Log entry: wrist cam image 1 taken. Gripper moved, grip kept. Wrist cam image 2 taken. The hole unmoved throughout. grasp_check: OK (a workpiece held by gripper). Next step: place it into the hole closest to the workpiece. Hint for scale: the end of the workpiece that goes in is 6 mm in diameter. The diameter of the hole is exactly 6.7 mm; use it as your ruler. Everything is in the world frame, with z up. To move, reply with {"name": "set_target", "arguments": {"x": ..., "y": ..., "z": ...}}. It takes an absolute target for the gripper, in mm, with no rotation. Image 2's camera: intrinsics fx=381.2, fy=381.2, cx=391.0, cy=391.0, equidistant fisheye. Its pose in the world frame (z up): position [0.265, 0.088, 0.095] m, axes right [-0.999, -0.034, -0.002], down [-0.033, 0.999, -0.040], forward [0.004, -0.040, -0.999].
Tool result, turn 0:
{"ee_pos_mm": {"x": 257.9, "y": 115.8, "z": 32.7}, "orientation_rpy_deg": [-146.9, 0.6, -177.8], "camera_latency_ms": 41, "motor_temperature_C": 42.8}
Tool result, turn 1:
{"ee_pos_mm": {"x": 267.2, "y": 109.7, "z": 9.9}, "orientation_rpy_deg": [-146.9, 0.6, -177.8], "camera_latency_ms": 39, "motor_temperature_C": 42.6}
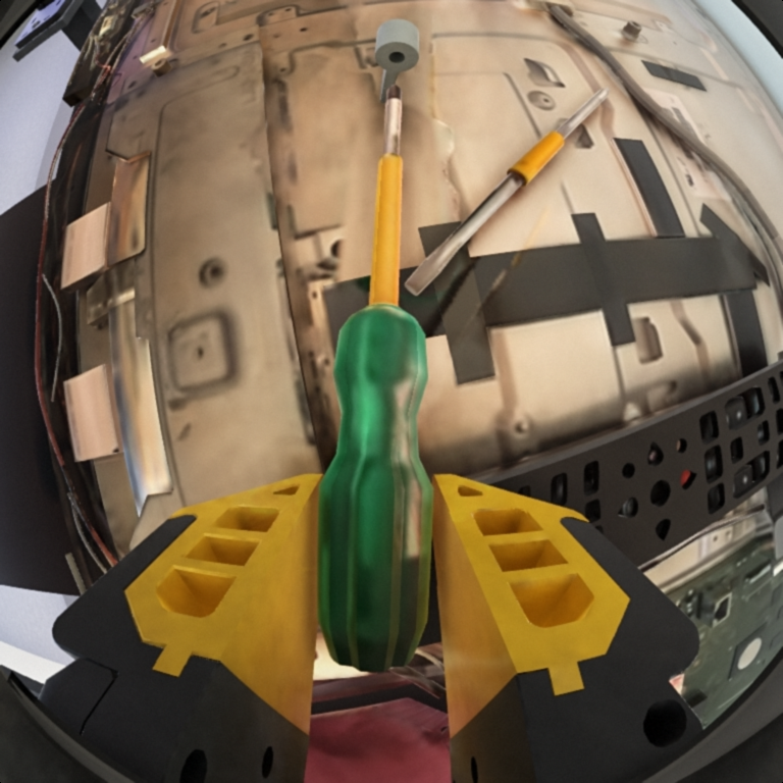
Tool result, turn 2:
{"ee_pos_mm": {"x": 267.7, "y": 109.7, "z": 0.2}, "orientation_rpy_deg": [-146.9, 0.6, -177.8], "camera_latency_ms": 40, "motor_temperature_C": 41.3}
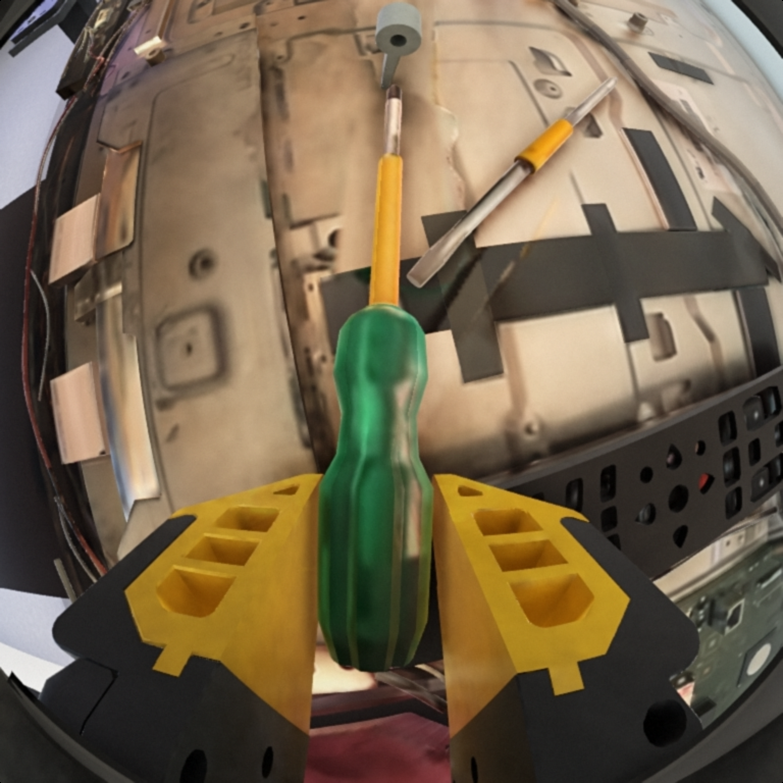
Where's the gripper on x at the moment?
267.7 mm
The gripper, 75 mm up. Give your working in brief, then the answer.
Now at {"x": 267.7, "y": 109.7, "z": 0.2}
Move by {"x": 0.0, "y": 0.0, "z": 75.0}
x: 267.7 + 0.0 = 267.7
y: 109.7 + 0.0 = 109.7
z: 0.2 + 75.0 = 75.2
=> {"name": "set_target", "arguments": {"x": 267.7, "y": 109.7, "z": 75.2}}
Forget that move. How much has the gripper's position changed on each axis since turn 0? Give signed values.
{"x": 9.8, "y": -6.1, "z": -32.5}
